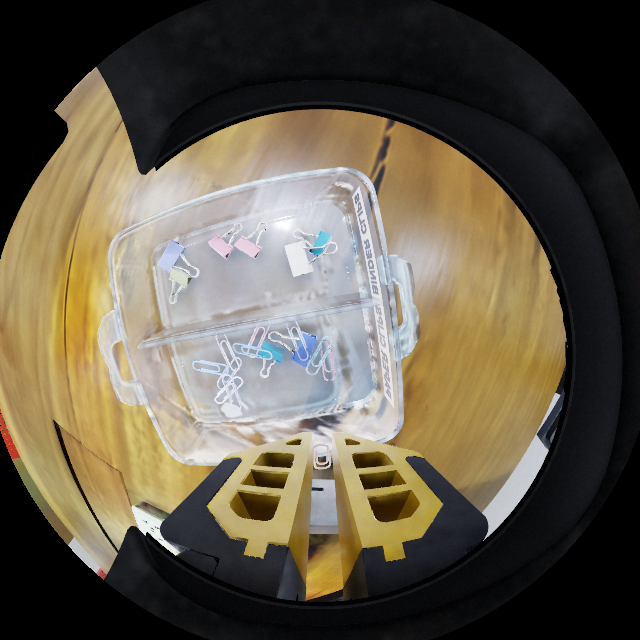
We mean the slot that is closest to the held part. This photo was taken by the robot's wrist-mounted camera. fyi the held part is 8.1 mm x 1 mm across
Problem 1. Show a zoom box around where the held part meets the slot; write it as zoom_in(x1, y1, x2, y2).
zoom_in(270, 410, 370, 510)
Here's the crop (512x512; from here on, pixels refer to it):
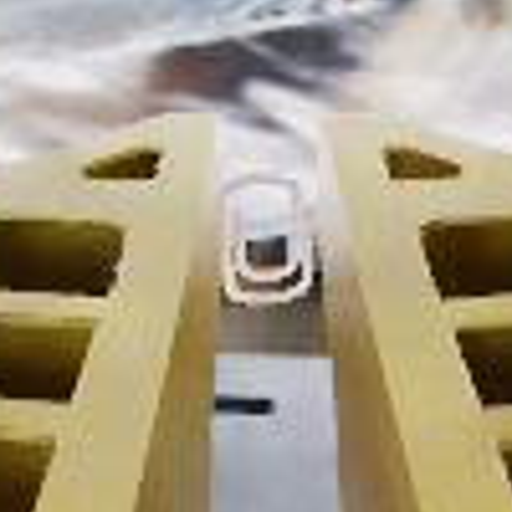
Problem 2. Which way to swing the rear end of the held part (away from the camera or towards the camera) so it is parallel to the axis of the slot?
away
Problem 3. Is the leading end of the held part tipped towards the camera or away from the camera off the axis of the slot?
away
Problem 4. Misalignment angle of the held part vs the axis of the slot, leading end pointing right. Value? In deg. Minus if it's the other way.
+6
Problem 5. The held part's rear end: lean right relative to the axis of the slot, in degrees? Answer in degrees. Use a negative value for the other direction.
-6
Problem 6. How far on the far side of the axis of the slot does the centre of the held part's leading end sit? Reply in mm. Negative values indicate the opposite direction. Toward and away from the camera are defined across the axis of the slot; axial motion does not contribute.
0
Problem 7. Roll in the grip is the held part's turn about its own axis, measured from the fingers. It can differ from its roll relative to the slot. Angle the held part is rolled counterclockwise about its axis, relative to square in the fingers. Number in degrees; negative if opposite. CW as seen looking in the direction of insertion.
+6
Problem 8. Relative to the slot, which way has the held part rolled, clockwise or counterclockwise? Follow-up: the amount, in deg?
counterclockwise, 6°
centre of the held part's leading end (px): [269, 300]
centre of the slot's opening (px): [236, 405]
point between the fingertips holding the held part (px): [264, 159]
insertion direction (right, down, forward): [-0.10, 0.86, 0.49]
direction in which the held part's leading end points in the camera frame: [0.02, 0.83, 0.55]
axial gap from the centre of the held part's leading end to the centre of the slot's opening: 33 mm
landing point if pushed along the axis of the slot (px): [237, 404]
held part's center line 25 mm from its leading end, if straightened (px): [304, 177]
